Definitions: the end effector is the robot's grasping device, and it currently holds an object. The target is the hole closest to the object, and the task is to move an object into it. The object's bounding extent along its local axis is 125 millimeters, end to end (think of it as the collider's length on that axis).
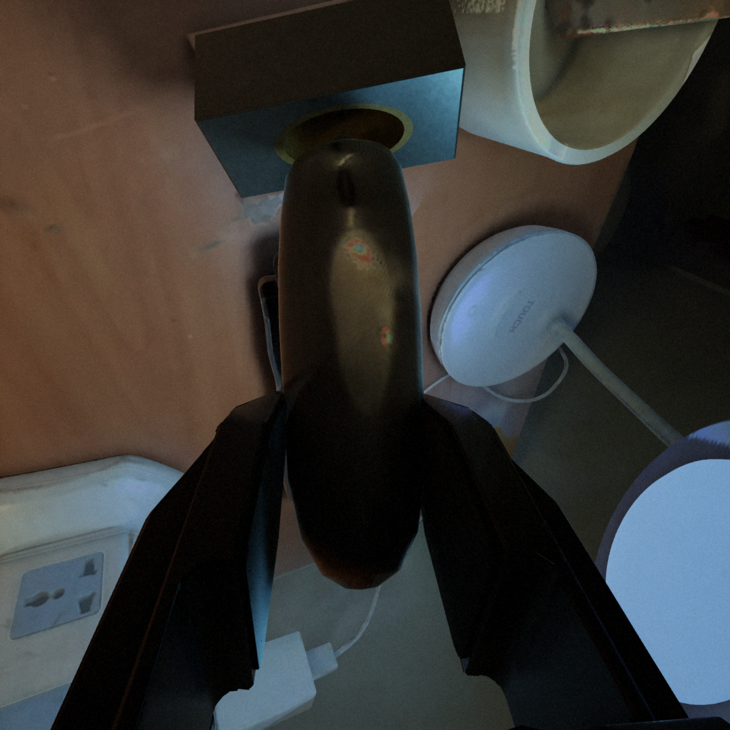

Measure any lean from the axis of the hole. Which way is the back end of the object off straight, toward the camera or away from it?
Toward the camera, by 9°.
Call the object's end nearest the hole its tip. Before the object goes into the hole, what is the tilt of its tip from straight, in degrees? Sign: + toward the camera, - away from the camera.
-9°
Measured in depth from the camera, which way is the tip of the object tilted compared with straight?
Away from the camera
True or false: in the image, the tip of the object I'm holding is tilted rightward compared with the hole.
True
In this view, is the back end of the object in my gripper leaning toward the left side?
Yes
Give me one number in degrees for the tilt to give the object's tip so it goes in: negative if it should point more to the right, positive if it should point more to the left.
+3°
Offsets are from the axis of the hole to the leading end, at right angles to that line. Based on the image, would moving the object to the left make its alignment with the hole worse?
Yes
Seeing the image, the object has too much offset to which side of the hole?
The left
